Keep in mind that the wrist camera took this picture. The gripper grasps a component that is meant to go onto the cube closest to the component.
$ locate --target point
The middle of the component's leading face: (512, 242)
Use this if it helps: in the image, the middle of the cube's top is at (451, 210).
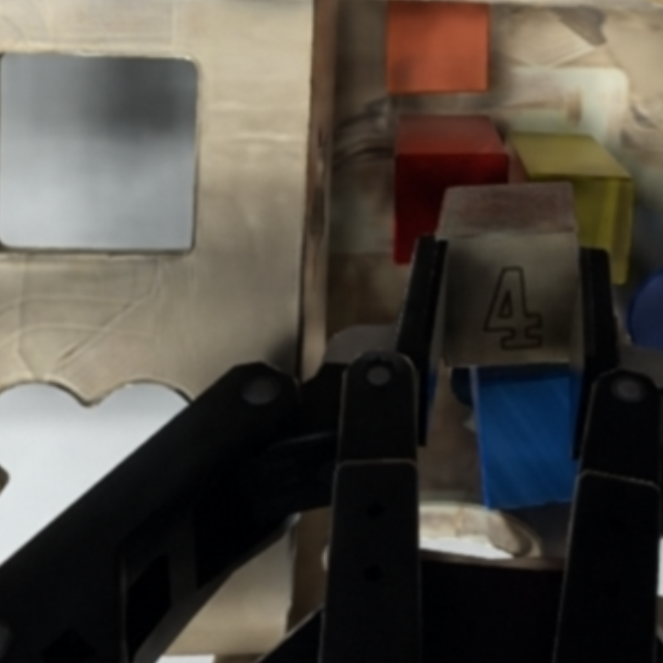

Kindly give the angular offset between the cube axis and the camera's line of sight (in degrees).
16°
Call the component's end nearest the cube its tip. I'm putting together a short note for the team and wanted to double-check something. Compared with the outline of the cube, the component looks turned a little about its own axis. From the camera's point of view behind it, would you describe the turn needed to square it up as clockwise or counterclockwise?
Clockwise
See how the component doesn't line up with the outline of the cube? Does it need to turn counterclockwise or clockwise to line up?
clockwise
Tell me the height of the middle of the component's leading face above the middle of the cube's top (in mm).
19.9 mm
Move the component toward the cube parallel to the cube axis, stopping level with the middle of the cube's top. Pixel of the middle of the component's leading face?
(504, 218)
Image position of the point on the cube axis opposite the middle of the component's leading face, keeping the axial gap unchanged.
(455, 233)
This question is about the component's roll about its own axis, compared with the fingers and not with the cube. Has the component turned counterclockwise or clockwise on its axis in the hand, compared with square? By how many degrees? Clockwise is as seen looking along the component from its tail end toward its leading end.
Counterclockwise, 8°
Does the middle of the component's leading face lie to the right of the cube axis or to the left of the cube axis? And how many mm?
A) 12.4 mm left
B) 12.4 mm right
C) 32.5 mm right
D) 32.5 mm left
B
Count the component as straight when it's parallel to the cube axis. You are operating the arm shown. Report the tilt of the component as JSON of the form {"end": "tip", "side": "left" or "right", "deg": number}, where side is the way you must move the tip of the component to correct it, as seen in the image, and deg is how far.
{"end": "tip", "side": "left", "deg": 8}
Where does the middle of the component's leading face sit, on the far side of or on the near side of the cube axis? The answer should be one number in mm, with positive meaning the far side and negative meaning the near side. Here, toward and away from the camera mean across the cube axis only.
5.6
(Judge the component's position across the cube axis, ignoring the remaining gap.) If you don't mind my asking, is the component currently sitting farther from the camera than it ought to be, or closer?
farther
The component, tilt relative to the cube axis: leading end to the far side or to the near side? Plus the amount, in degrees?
Near side, 5°
